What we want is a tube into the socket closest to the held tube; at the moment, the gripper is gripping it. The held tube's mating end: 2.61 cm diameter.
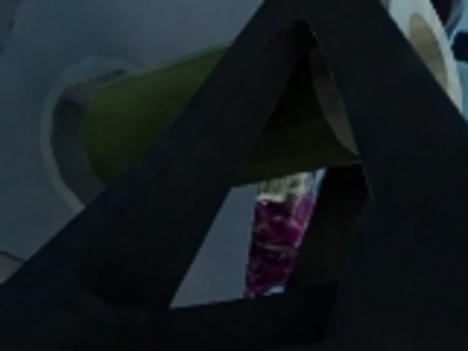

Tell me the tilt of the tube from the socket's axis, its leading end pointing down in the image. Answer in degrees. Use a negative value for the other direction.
1
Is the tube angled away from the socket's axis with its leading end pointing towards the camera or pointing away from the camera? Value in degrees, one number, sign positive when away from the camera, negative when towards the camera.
-8
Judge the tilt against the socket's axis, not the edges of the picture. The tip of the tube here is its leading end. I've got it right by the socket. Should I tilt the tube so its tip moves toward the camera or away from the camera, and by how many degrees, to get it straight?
Tip away from the camera, 8°
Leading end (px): [130, 141]
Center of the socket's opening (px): [116, 142]
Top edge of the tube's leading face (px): [115, 78]
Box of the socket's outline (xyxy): [51, 67, 173, 219]
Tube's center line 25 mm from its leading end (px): [228, 116]
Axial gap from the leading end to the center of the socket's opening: 5 mm
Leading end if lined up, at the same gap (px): [130, 139]
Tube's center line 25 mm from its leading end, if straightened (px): [216, 122]
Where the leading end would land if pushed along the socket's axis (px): [116, 143]
